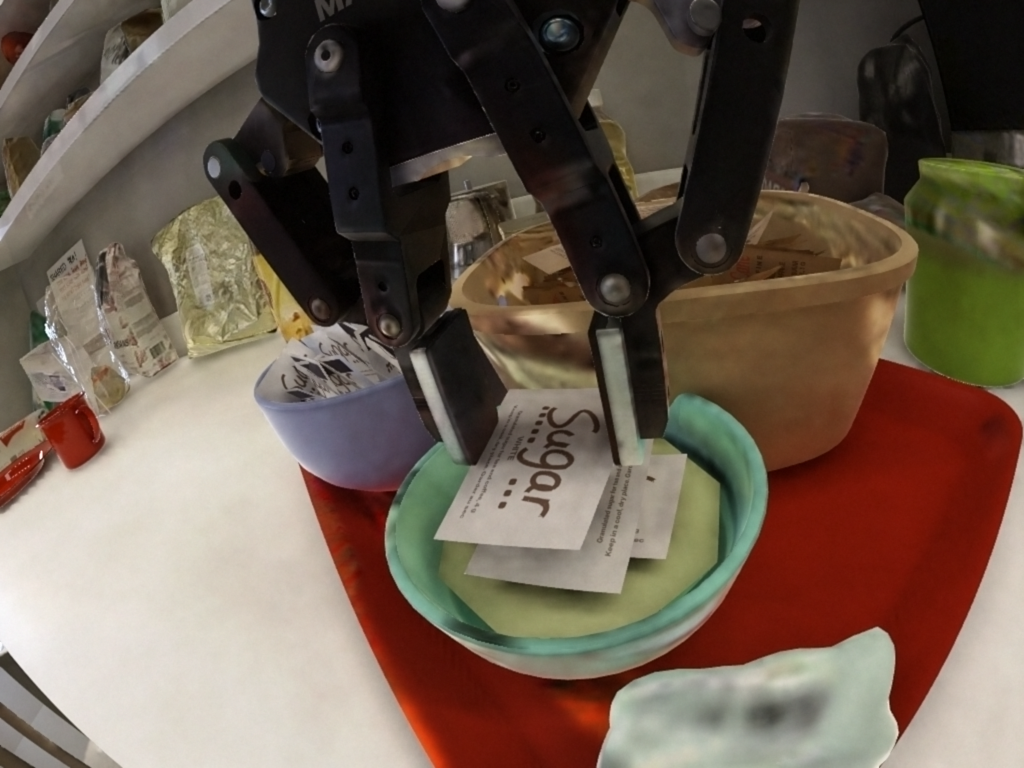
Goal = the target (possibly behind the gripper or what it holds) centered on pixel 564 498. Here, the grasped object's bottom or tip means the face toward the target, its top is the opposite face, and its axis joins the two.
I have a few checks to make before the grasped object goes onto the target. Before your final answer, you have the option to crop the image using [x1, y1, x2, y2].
[420, 340, 730, 650]
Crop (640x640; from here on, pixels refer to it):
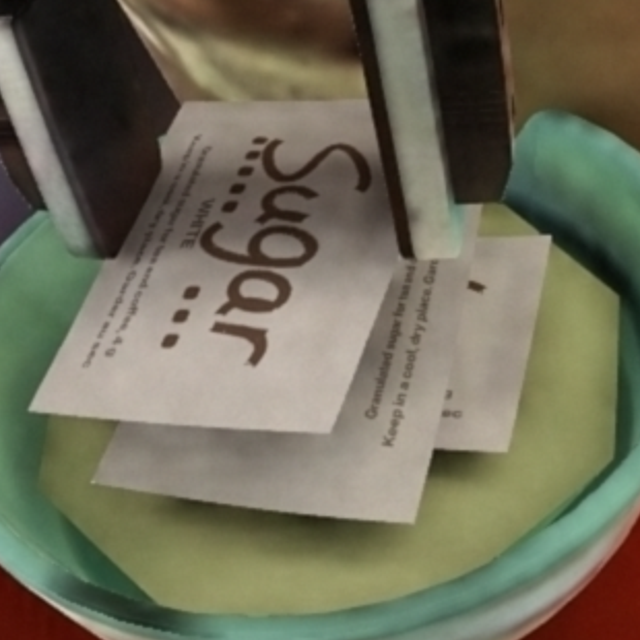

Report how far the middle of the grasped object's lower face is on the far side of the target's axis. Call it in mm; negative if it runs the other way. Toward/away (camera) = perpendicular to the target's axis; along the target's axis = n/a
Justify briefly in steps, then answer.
Bottom at (259, 234), target at (298, 326)
Gap along the axis ≈ 17.8 mm
Pushed straight on, it lands at (286, 338)
Its miss has a component of 8.5 px toward the camera
Scale that way ≈ 4.86 px/mm
Offset = 8.5 / 4.86 = 1.7 mm
So: -1.7

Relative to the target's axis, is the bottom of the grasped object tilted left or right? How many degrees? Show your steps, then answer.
Bottom at (259, 234)
10 mm back along its center line: (241, 167)
If it were straight, that would be at (241, 168)
The difference has a component of 0.5 px right
At about 8.45 px/mm, that's 0.5 / 8.45 = 0.1 mm
Its top leans asin(0.1 / 10) = 1° that way, so its bottom points left
So: Left, 1 degree
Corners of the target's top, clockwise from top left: (238, 222), (435, 219), (381, 467), (131, 446)
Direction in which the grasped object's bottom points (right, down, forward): [0.24, 0.87, 0.43]
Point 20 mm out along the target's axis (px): (268, 208)
